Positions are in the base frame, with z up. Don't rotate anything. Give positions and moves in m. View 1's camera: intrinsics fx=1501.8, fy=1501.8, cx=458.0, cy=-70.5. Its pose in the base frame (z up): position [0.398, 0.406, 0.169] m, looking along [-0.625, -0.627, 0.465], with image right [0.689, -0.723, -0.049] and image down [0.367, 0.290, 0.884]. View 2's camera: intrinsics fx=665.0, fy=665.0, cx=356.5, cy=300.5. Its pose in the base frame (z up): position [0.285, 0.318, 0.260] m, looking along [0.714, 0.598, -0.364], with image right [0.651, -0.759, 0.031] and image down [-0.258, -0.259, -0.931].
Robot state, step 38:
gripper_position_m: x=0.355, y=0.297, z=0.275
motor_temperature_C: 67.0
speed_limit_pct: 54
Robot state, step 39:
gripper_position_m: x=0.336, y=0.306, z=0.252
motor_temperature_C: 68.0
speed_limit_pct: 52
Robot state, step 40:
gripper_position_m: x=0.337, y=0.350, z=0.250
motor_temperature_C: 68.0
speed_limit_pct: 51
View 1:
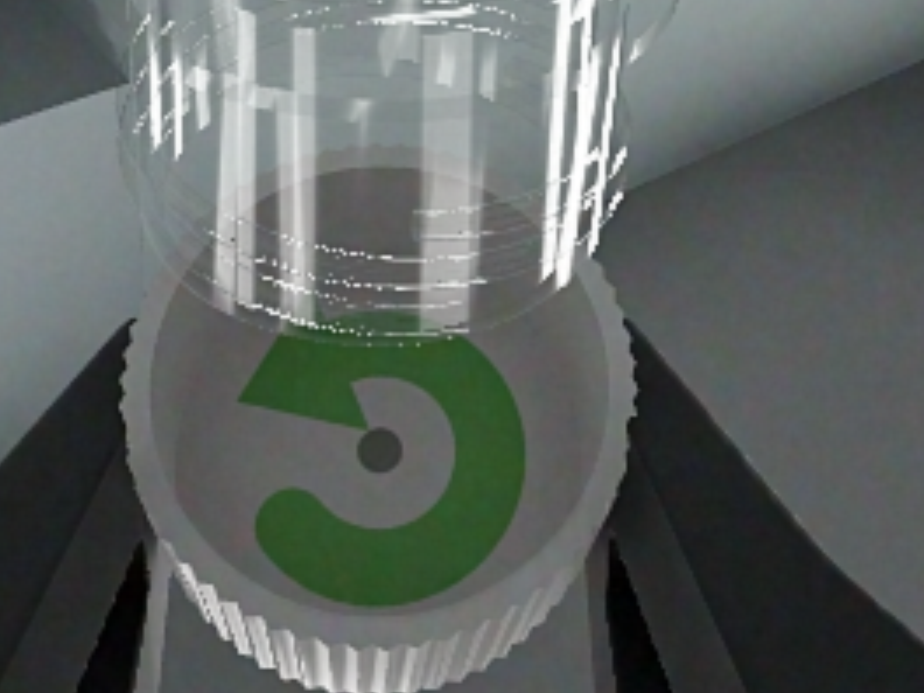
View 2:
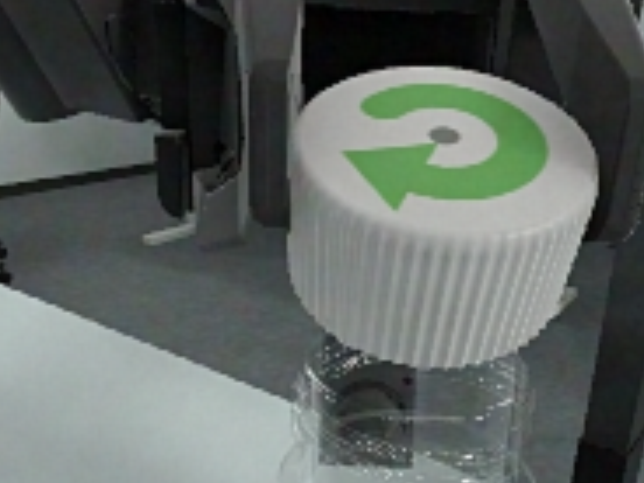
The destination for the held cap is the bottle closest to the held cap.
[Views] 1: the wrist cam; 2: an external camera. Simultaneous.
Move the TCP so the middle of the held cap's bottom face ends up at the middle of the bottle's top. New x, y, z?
x=0.334, y=0.348, z=0.239
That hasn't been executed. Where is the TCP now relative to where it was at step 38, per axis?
x=-0.018, y=0.053, z=-0.025
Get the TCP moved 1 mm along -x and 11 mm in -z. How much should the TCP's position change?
x=-0.001, y=0.000, z=-0.011
